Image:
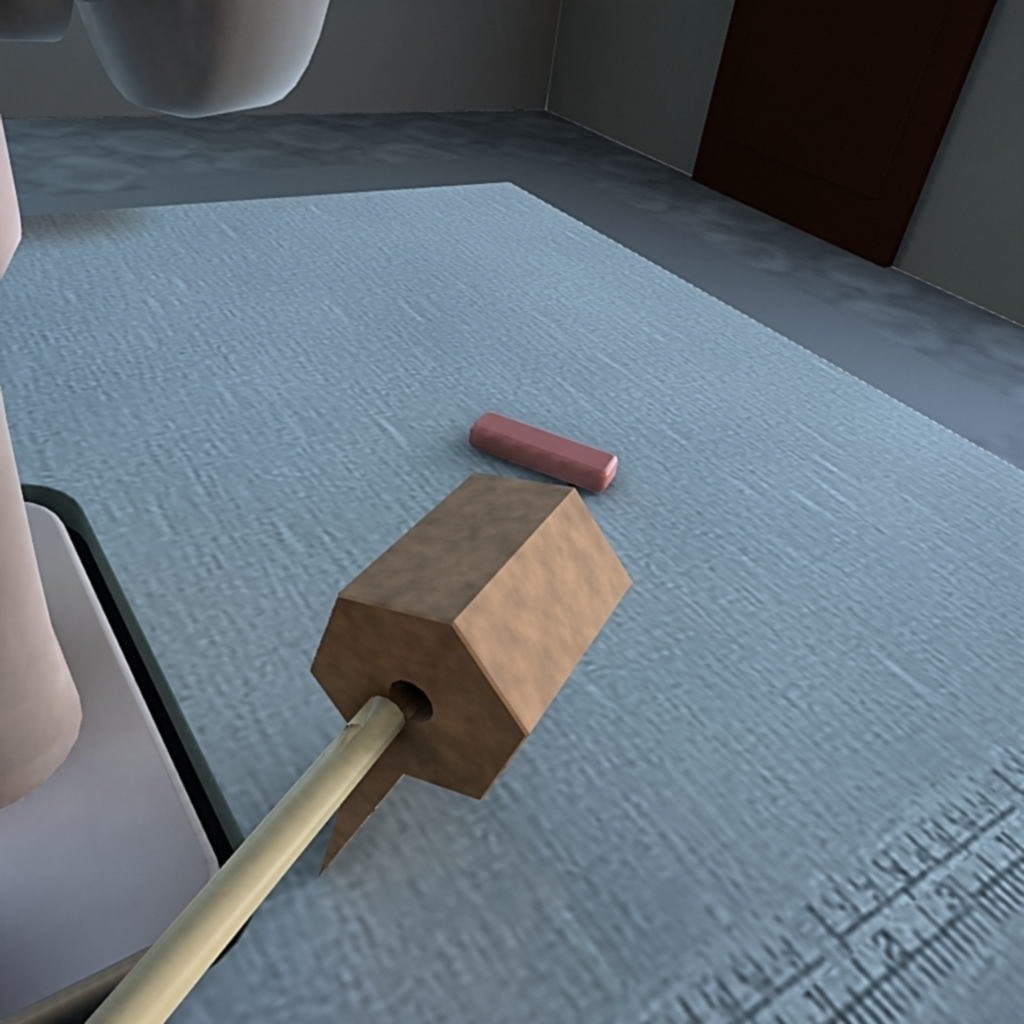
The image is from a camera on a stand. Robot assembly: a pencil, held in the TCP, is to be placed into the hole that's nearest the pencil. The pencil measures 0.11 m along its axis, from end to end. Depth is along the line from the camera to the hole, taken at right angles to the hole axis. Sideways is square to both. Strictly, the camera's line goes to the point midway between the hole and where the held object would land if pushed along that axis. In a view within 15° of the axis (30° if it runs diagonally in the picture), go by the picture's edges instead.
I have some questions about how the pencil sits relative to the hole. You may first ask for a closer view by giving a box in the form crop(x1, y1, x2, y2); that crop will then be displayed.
crop(250, 630, 480, 860)
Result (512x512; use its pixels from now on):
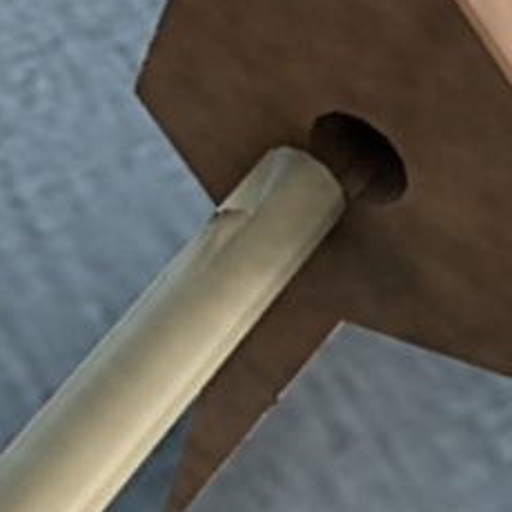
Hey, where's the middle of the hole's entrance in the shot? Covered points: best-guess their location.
(357, 158)
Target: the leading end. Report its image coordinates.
(304, 184)
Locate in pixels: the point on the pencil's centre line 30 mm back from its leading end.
(52, 482)
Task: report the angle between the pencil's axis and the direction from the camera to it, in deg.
57°
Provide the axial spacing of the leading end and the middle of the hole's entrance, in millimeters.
0 mm
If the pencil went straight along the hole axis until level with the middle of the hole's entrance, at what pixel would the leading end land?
(307, 180)
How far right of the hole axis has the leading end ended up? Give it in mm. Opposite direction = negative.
-2
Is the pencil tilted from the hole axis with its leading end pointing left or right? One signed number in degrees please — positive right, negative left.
-1
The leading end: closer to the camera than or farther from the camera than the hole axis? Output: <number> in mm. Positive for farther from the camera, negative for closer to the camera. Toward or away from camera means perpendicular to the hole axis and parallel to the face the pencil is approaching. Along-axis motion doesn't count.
7
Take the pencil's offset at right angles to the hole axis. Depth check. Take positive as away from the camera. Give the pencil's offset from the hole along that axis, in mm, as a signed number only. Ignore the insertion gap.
+7
